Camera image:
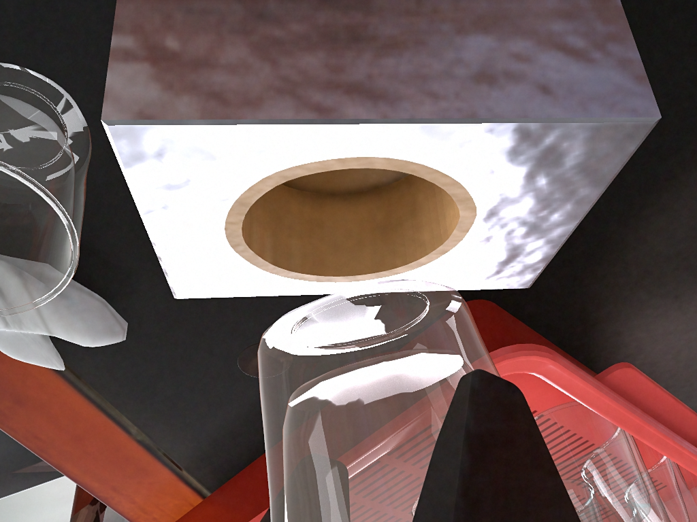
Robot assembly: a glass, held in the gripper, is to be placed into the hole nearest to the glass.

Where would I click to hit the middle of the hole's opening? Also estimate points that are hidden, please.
(350, 230)

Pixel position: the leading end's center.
(363, 317)

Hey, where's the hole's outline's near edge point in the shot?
(345, 167)

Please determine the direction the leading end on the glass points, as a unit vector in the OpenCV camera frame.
[-0.20, -0.89, 0.42]

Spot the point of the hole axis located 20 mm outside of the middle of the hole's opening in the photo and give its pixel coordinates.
(356, 301)

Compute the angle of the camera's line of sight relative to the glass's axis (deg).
71 deg

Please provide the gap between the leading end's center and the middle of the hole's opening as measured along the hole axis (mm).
29.6 mm

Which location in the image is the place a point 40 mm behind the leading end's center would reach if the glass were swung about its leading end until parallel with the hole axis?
(379, 513)

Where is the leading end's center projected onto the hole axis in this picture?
(359, 339)

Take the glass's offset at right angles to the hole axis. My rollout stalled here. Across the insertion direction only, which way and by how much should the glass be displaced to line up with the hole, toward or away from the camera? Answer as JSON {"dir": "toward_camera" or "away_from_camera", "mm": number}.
{"dir": "away_from_camera", "mm": 13.5}

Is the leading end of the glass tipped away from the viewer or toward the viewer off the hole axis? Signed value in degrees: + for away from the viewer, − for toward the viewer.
-2

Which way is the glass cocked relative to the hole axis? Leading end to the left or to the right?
Left

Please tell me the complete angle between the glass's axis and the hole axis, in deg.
8 deg
